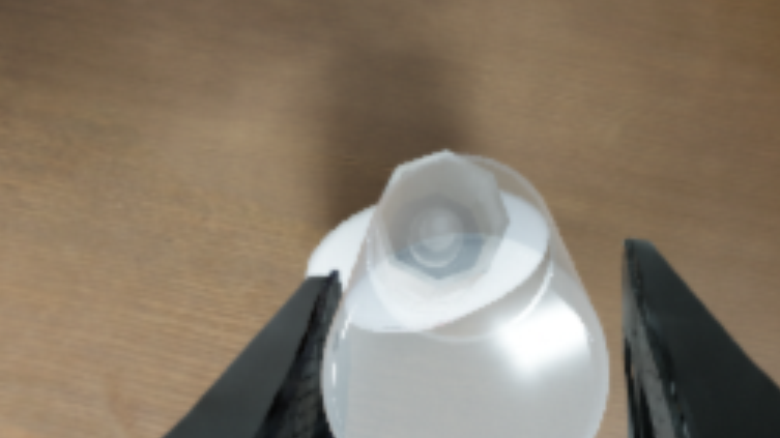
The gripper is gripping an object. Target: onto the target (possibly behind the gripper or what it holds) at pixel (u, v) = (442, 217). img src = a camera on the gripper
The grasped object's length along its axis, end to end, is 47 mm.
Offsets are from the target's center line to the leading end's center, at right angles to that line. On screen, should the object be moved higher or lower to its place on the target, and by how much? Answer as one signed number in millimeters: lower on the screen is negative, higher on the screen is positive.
+7.9 mm

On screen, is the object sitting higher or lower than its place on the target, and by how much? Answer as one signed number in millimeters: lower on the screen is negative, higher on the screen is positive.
-7.9 mm

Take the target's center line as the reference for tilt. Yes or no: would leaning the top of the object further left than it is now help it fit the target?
no

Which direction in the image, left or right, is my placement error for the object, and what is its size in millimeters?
Right, 2.5 mm

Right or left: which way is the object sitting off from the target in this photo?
right

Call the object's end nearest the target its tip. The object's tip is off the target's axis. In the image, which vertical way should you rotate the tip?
Down

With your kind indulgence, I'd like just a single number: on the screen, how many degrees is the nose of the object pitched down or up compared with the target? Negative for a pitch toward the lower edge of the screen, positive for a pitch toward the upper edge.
+24°

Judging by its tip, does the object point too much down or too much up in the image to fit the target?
up
